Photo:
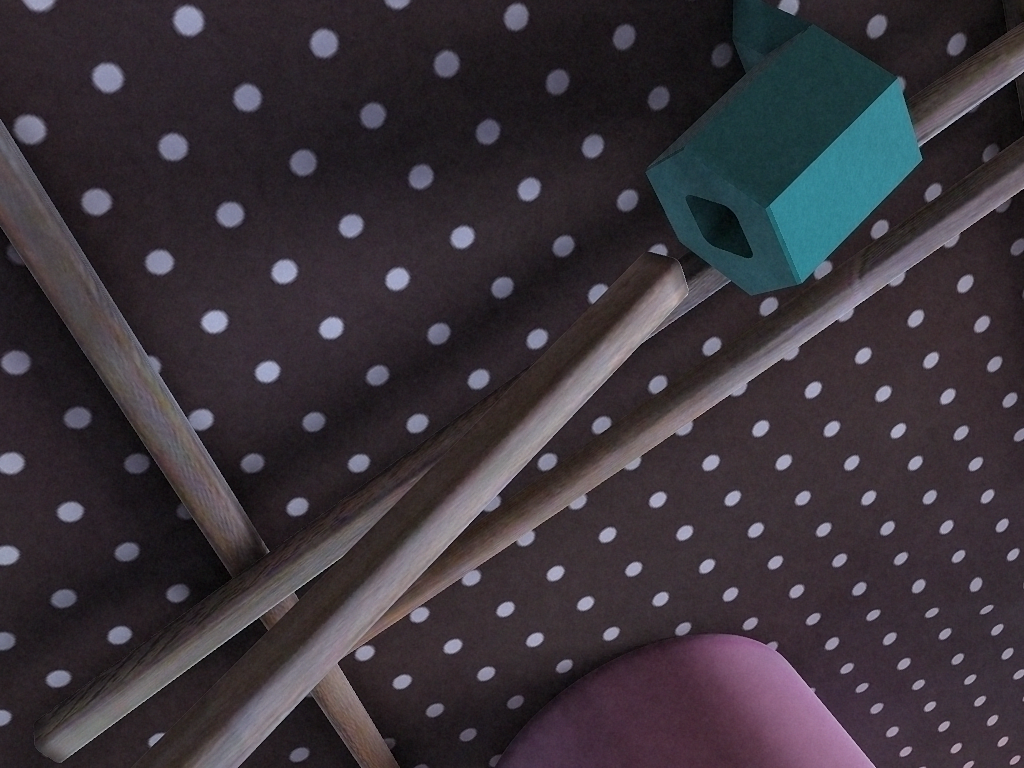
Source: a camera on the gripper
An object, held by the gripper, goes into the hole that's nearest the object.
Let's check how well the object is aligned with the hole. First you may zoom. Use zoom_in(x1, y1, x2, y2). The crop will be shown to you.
zoom_in(490, 170, 830, 510)
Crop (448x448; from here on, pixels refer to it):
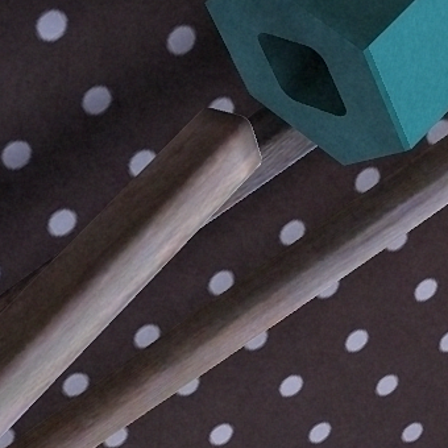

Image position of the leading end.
(234, 133)

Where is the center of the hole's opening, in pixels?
(301, 74)

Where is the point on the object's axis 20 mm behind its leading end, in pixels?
(108, 261)

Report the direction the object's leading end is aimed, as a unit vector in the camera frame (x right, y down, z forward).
[0.65, -0.65, 0.40]

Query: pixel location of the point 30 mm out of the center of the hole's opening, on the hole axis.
(101, 271)

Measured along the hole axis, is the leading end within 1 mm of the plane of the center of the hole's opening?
No

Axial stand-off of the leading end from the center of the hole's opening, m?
0.0111 m

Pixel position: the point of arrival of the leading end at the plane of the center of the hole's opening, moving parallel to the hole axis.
(307, 61)

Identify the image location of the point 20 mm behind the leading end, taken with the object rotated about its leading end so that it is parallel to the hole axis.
(95, 269)

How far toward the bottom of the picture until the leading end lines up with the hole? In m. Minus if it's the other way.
+0.0005

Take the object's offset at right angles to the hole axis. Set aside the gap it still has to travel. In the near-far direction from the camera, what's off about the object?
It's too near the camera.

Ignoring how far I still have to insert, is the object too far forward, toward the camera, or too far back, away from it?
It's too far forward.

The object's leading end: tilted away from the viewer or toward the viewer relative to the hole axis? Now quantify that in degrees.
11.3° away

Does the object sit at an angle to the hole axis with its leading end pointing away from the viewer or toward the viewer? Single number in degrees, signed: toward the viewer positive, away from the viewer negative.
-11.3
